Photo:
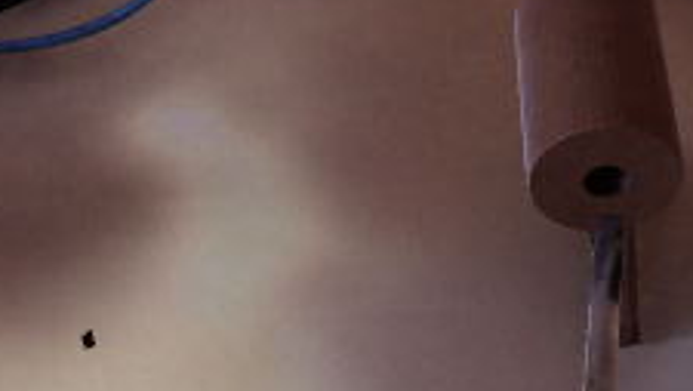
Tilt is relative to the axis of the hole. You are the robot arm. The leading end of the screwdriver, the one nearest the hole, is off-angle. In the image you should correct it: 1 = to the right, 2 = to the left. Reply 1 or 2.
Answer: 2
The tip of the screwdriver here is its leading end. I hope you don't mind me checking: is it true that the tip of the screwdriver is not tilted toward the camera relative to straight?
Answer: Yes
